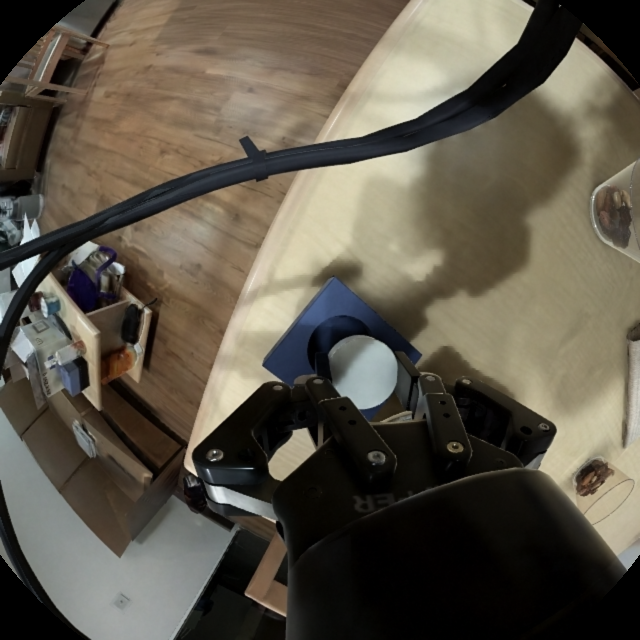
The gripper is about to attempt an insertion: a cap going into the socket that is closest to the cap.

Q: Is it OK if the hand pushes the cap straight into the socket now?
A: Not yet. Tilt the cap's rear end 6 degrees right and 3 degrees down in the image, pivoting on its leading end. Shift the cap 9.9 mm left and 11.8 mm up in the image. Then guide it straight in.

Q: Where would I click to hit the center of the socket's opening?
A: (342, 350)

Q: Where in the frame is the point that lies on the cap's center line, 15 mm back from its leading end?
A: (362, 374)

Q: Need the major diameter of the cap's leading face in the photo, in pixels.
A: 68 px

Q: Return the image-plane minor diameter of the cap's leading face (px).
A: 65 px

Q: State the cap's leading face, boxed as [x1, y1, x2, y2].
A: [324, 335, 391, 401]

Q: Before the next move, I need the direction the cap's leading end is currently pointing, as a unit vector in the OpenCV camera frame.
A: [-0.03, -0.02, 1.00]

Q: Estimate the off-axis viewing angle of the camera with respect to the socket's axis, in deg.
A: 17 degrees

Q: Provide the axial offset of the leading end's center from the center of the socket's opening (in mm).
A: 4.4 mm

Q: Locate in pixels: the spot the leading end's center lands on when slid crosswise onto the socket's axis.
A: (343, 351)

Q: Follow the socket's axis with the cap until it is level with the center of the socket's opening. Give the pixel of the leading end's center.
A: (356, 367)

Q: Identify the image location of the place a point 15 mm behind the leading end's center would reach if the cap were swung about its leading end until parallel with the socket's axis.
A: (365, 375)
